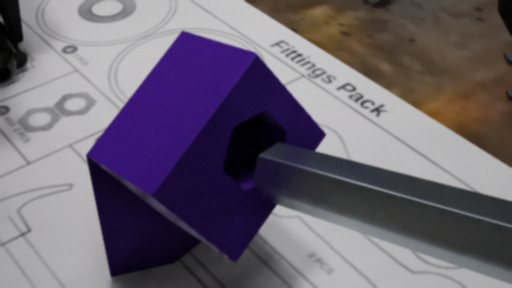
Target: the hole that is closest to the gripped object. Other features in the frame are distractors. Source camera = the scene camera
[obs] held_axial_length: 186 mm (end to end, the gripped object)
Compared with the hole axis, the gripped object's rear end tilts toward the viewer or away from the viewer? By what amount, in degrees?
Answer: Away, 0.6°
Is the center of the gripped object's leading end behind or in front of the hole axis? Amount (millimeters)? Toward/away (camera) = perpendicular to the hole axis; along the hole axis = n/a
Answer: Behind, 6.1 mm
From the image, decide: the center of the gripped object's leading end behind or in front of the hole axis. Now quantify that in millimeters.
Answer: Behind, 6.1 mm
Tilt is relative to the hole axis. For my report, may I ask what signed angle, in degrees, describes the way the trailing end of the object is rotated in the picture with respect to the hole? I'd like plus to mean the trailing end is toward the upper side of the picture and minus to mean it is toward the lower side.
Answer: +6.2°
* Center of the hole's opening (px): (255, 150)
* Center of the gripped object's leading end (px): (274, 171)
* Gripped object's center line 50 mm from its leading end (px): (410, 212)
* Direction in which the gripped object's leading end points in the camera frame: [-0.67, -0.18, 0.72]
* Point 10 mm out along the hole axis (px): (277, 160)
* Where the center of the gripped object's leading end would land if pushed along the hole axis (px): (264, 167)
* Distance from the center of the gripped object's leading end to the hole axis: 7.0 mm
